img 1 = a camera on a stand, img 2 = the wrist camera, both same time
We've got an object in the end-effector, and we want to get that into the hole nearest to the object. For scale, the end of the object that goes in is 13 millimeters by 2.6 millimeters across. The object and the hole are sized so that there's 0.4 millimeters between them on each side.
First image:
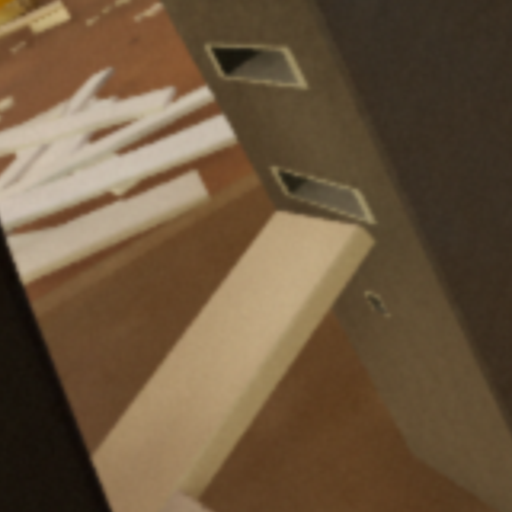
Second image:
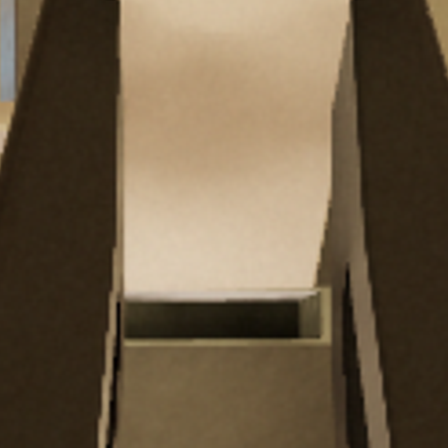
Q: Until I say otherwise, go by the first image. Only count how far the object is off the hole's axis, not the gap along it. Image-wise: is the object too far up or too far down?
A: Too far down

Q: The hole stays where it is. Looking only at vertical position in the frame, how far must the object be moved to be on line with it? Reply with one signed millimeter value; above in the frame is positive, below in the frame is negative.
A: +2.6 mm

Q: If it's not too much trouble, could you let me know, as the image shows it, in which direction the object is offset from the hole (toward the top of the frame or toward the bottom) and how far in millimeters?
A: Toward the bottom of the frame, 2.6 mm

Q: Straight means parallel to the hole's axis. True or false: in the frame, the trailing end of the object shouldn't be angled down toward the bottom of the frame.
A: True

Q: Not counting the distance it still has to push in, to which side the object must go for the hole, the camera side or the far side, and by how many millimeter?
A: To the camera side, 1.1 mm.

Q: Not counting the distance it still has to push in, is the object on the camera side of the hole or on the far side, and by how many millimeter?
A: On the far side, 1.1 mm.
